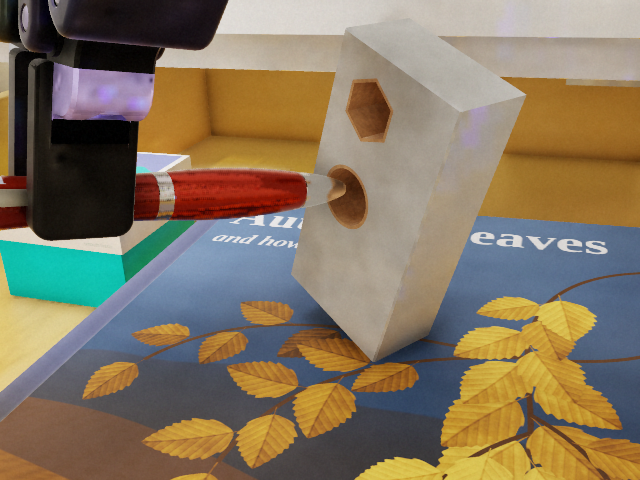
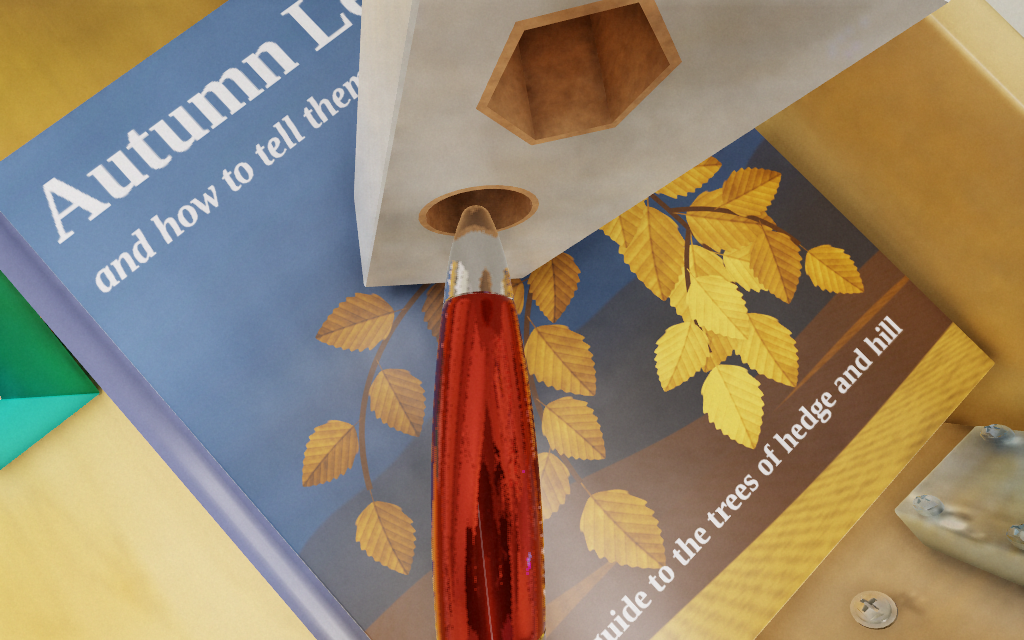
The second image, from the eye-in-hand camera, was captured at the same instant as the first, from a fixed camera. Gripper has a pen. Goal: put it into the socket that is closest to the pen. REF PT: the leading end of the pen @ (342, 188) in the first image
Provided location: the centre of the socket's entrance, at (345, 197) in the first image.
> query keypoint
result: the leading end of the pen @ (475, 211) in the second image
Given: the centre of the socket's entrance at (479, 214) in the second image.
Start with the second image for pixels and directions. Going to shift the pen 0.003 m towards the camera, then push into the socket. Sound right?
No. That move goes the wrong way. Swing the pen's rear end 6° right and 11° away from the camera, pivoting on its leading end. Shift the pen 0.003 m away from the camera. Then push it straight in.
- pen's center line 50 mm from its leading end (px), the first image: (177, 195)
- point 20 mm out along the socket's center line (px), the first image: (289, 215)
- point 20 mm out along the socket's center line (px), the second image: (498, 338)
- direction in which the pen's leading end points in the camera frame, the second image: [-0.06, -0.95, 0.30]
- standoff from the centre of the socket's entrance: 0.001 m
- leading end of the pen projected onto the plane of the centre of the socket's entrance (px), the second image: (475, 207)
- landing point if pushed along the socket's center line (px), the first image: (344, 187)
